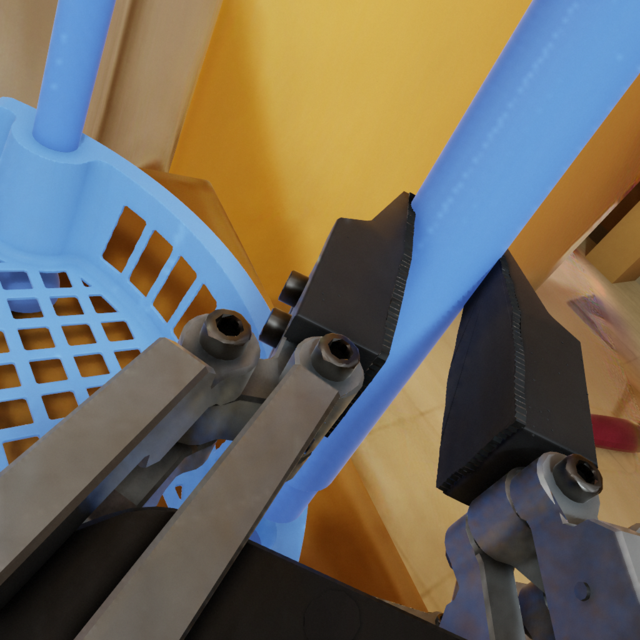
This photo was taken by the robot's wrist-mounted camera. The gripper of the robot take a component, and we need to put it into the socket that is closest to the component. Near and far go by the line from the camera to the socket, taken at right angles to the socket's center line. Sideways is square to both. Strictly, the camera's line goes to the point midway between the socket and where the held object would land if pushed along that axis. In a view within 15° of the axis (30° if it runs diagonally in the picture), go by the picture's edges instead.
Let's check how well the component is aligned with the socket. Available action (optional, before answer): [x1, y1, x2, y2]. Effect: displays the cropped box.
[200, 470, 330, 600]
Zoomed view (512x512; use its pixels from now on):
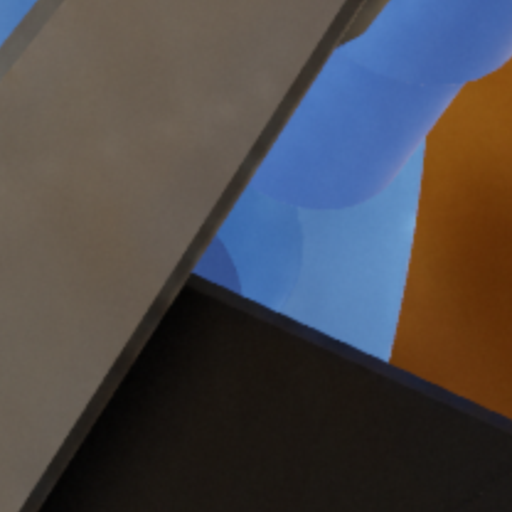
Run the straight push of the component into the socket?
No. Tilt the component's back end 4 degrees right, pivoting on its leading end. Then guide it straight in.
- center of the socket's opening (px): [196, 225]
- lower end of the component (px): [297, 109]
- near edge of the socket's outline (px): [130, 305]
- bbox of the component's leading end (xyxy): [186, 7, 404, 218]
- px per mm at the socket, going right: 12.5
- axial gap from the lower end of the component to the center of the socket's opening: 19 mm
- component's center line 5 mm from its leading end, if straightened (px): [324, 75]
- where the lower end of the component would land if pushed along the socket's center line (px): [202, 224]
